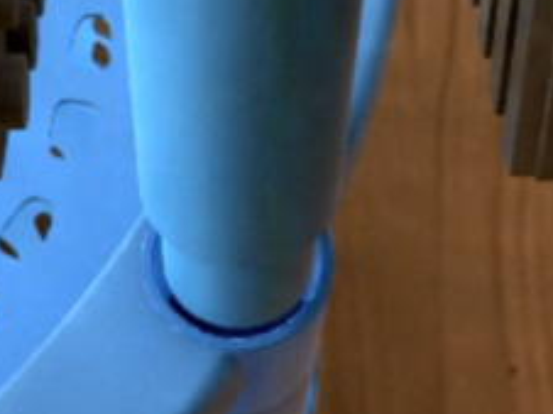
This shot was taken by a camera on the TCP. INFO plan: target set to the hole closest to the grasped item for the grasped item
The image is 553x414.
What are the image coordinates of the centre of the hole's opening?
x=237, y=256
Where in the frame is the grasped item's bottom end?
x=239, y=261
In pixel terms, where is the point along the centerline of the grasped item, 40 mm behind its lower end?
x=242, y=63
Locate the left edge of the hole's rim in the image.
x=153, y=254
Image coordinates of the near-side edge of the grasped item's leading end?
x=236, y=330
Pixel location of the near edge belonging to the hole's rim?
x=234, y=337
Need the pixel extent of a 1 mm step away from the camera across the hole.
8.1
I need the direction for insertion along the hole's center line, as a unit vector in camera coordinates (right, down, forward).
[-0.04, 0.47, 0.88]
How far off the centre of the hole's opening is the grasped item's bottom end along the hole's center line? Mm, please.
3.1 mm
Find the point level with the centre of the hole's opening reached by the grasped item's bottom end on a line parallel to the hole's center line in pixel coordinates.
x=238, y=271
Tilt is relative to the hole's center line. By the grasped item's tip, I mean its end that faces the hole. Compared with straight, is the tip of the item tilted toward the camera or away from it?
The tip is tilted 7.3° toward the camera.
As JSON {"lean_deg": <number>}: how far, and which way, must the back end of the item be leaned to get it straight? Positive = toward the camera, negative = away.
{"lean_deg": 7.3}
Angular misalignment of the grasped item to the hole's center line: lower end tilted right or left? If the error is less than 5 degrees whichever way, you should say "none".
none
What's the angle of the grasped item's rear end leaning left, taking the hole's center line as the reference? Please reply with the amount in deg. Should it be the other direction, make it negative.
0.5
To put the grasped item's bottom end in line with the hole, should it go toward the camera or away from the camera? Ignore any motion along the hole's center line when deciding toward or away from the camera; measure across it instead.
Away
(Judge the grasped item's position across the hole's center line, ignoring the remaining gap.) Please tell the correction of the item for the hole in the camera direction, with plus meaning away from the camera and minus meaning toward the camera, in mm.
+1.8 mm
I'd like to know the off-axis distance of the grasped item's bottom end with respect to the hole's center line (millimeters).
1.8 mm
